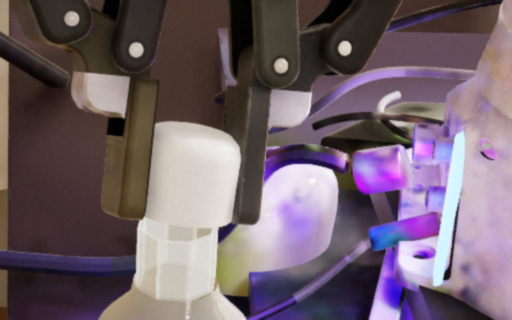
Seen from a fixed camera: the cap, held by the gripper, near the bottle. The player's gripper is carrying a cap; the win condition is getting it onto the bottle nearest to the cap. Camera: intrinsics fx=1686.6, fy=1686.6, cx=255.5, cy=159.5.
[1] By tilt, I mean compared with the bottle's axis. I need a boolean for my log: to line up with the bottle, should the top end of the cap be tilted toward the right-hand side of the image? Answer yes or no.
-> no
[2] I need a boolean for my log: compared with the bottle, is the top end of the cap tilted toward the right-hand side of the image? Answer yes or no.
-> yes
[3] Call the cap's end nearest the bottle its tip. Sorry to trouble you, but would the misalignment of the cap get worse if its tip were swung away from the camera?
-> No
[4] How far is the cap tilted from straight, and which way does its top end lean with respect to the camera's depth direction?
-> 12 degrees, top end away from the camera
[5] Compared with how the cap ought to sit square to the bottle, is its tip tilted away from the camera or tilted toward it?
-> Toward it
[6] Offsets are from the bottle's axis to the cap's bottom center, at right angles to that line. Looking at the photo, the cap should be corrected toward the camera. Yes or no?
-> No
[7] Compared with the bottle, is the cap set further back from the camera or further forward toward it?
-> Further forward
